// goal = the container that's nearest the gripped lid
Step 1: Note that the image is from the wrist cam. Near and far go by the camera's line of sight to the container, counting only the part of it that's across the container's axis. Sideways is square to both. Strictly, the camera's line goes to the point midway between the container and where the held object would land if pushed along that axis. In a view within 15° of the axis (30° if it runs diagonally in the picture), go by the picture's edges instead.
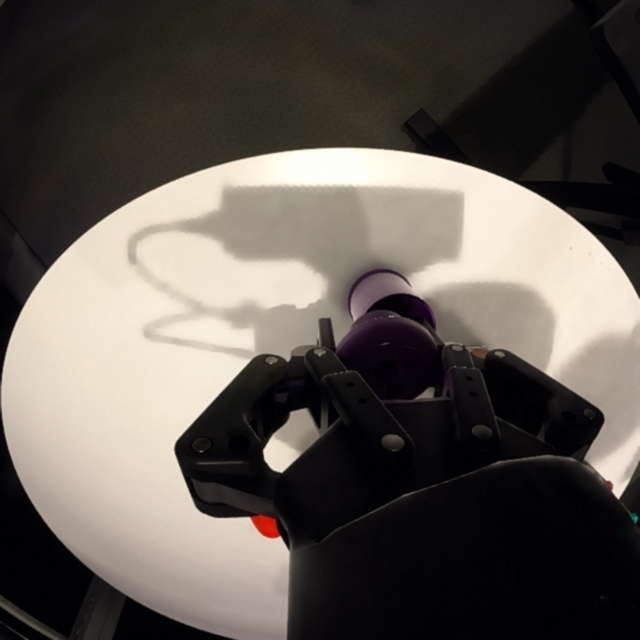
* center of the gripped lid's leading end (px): [378, 335]
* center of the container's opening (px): [398, 331]
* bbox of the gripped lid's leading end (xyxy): [348, 310, 407, 358]
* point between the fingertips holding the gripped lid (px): [370, 332]
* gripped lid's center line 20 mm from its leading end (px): [385, 363]
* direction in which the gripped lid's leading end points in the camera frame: [-0.02, -0.55, 0.83]
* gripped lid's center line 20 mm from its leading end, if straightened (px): [386, 354]
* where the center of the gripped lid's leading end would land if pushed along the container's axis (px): [373, 323]
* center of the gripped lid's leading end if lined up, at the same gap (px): [405, 344]
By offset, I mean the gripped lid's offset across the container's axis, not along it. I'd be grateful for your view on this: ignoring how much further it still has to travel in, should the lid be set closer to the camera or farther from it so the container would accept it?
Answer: farther
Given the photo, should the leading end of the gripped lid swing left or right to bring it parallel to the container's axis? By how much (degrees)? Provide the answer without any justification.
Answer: 6 degrees left
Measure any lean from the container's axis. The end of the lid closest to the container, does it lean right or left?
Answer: It leans right.
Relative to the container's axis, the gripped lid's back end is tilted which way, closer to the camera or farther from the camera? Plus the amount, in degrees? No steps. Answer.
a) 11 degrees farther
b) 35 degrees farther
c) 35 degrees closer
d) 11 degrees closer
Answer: a
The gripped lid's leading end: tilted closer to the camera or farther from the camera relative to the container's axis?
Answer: closer
